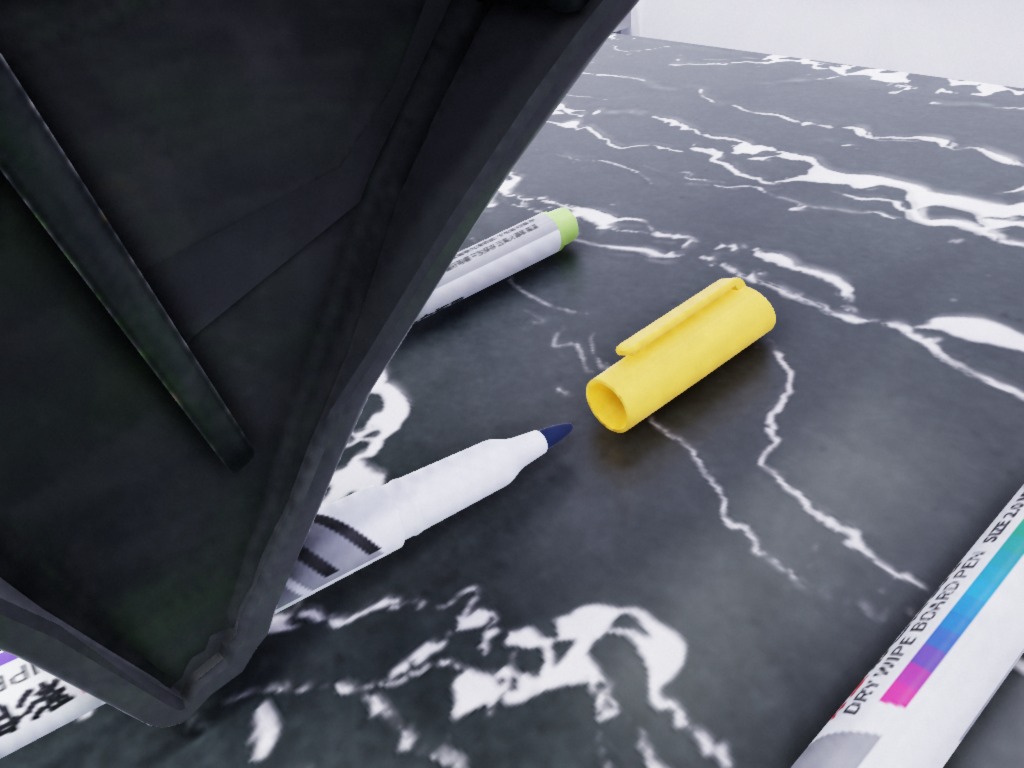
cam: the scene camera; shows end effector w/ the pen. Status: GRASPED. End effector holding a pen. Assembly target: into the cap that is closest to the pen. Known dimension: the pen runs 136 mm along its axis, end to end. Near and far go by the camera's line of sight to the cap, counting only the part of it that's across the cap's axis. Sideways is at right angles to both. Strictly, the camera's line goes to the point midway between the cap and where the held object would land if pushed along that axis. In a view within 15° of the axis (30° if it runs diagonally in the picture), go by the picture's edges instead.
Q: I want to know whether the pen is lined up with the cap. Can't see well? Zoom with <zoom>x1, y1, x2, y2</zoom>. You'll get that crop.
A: <zoom>460, 300, 700, 540</zoom>
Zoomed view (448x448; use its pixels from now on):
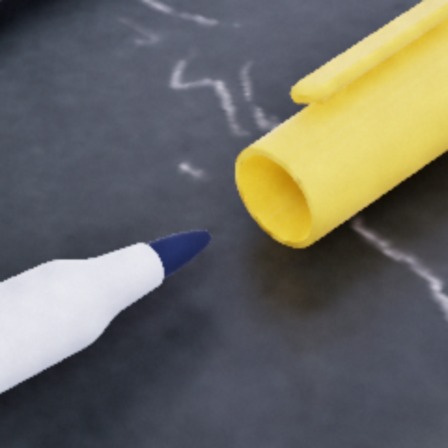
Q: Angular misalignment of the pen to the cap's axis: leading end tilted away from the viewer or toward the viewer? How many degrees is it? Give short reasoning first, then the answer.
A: If it were straight, the pen would be seen about 62° from end-on
It's seen about 53° from end-on
Its tail end leans 62 - 53 = 9° toward the viewer, so its leading end points away from the viewer
So: away, 9°
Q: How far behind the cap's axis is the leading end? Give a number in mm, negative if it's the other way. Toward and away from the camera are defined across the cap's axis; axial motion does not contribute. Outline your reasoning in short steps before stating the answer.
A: Leading end at (209, 235), cap at (274, 199)
Gap along the axis ≈ 6.8 mm
Pushed straight in, it lands at (260, 199)
Its miss has a component of 11.6 px away from the viewer
Scale that way ≈ 5.53 px/mm
Offset = 11.6 / 5.53 = 2.1 mm
So: 2.1
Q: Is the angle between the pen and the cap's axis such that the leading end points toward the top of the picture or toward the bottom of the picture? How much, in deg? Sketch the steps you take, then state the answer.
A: Leading end at (209, 235)
20 mm back along its center line: (38, 318)
If it were straight, that would be at (40, 350)
The difference has a component of 27.9 px toward the top of the picture
At about 11.78 px/mm, that's 27.9 / 11.78 = 2.4 mm
Its tail end leans asin(2.4 / 20) = 7° that way, so its leading end points toward the bottom of the picture
So: down, 7°
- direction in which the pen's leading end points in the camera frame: [0.77, -0.32, 0.56]
